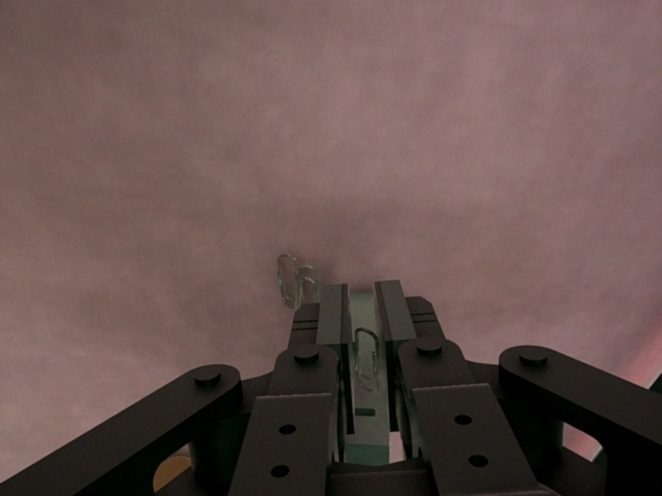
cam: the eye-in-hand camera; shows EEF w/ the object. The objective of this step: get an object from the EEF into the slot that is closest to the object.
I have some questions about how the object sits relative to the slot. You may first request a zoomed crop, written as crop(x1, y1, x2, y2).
crop(320, 290, 480, 450)
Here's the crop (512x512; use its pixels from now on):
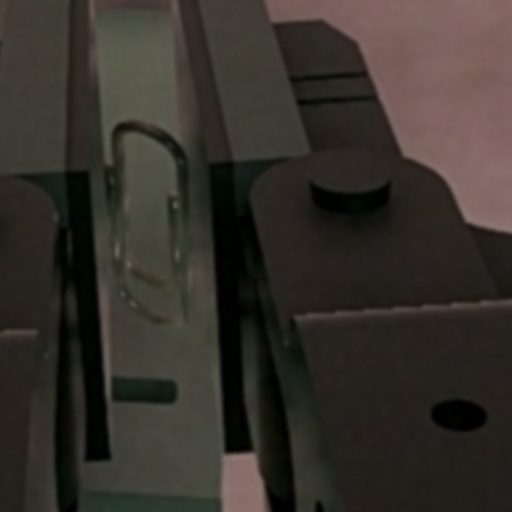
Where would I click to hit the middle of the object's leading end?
(153, 320)
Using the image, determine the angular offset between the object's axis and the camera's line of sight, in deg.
32
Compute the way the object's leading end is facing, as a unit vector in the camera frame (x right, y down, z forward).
[0.07, 0.71, 0.70]
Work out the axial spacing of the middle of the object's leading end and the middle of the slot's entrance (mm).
10.4
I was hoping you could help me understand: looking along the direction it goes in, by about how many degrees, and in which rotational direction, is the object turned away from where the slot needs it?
25° clockwise
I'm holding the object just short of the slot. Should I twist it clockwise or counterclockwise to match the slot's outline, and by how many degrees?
Counterclockwise, 25 degrees.
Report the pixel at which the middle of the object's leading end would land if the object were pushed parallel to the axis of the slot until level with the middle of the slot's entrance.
(155, 386)
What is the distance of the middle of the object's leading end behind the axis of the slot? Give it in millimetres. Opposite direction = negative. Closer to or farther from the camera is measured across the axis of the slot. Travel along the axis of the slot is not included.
0.3
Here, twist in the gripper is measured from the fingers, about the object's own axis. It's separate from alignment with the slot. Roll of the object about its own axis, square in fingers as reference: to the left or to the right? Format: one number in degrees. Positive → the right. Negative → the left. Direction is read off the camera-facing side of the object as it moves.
-31
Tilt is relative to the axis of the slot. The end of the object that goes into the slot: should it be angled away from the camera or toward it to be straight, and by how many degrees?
Toward the camera, 3°
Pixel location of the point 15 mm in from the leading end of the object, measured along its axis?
(148, 222)
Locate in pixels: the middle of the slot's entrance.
(126, 389)
